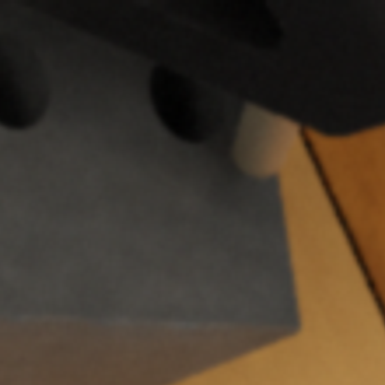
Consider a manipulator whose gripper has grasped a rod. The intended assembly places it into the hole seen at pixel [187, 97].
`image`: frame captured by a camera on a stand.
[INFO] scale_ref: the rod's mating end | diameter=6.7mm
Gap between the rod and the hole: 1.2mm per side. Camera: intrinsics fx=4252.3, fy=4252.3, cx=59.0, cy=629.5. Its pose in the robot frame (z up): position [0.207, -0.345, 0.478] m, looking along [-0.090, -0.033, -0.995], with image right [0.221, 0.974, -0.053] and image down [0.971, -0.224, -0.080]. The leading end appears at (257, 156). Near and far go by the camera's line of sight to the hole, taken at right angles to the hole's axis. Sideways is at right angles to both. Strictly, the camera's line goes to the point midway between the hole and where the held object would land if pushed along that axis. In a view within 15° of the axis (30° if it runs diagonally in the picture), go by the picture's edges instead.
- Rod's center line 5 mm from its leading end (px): (268, 127)
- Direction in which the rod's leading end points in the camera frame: [-0.16, 0.43, 0.89]
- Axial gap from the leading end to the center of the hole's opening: 3.6 mm
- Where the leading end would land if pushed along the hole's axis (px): (234, 167)
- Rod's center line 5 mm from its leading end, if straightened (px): (291, 140)
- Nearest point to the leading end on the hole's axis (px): (211, 86)
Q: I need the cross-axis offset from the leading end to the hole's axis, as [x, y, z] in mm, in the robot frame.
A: [-7.1, -2.9, 2.5]
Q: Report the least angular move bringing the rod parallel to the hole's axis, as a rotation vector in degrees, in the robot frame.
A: [-23, 14, -12]
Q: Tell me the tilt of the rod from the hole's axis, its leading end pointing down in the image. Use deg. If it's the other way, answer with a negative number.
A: 23.7
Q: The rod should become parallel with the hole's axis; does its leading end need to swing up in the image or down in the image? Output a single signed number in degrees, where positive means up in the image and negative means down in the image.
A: 23.7
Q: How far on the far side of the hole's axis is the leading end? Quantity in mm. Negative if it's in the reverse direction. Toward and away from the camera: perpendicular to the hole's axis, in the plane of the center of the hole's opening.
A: 1.7
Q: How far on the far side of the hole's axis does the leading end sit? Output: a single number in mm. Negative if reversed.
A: 1.7
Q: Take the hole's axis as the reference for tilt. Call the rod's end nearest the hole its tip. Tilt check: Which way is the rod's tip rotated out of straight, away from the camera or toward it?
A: The tip is rotated 18.0° away from the camera.
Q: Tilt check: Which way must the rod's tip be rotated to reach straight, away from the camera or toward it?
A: The tip must be rotated 18.0° toward the camera.
